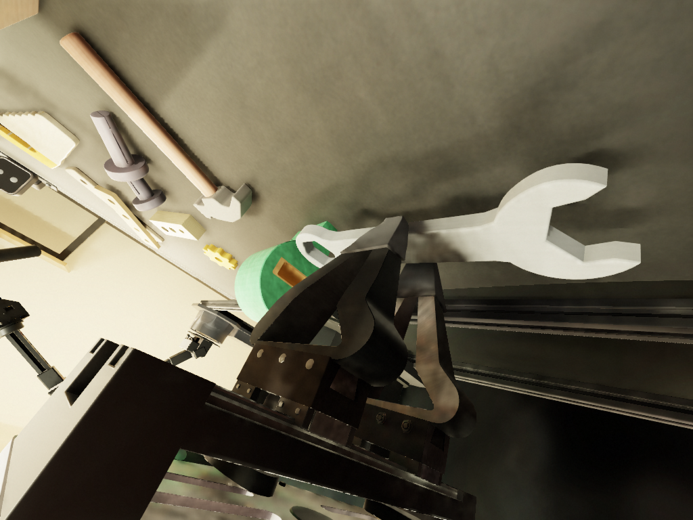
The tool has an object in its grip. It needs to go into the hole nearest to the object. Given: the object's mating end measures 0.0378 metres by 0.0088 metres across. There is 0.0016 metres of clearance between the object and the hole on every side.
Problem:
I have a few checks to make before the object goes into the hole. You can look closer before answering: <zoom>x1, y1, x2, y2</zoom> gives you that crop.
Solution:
<zoom>140, 100, 460, 420</zoom>
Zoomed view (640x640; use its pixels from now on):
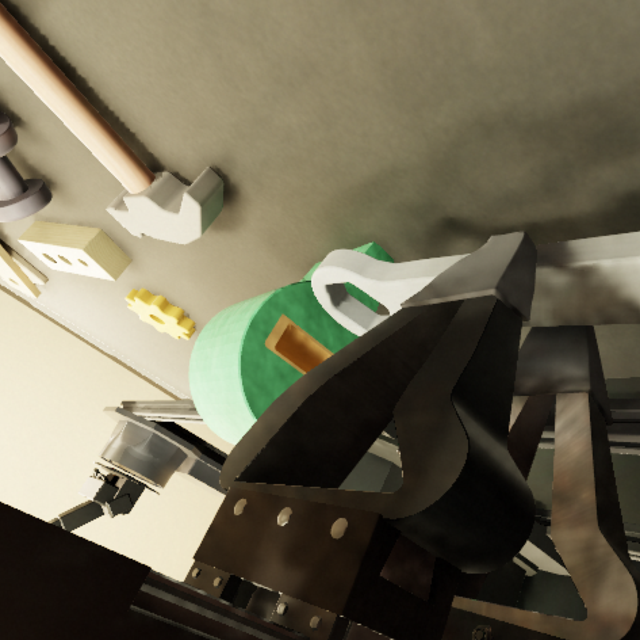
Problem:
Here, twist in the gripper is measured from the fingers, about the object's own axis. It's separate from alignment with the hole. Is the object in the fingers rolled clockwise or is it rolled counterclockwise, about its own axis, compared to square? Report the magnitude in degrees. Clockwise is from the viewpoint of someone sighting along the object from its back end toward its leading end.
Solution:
clockwise, 5°
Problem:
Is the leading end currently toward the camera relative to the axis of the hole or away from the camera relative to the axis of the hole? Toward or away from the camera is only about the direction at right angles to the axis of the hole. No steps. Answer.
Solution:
toward
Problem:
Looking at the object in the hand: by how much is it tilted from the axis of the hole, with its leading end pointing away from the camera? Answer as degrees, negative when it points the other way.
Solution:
-1
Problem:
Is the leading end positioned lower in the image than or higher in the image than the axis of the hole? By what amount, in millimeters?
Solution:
higher, 22 mm
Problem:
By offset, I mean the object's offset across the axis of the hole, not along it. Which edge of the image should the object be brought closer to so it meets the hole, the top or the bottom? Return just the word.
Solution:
bottom
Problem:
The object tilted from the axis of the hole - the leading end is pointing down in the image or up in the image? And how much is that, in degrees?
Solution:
up, 6°
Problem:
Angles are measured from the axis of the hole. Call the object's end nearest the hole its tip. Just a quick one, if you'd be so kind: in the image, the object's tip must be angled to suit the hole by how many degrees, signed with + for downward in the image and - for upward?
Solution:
+6°
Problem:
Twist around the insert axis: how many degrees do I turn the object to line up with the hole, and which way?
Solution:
5°, counterclockwise
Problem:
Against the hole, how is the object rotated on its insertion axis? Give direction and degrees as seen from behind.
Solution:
Clockwise 5°
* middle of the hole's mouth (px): (321, 366)
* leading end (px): (332, 303)
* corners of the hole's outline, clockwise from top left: (289, 322), (364, 381), (351, 406), (273, 348)
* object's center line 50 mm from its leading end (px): (433, 295)
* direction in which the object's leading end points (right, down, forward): [-0.69, 0.02, 0.73]
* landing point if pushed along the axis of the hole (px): (301, 311)
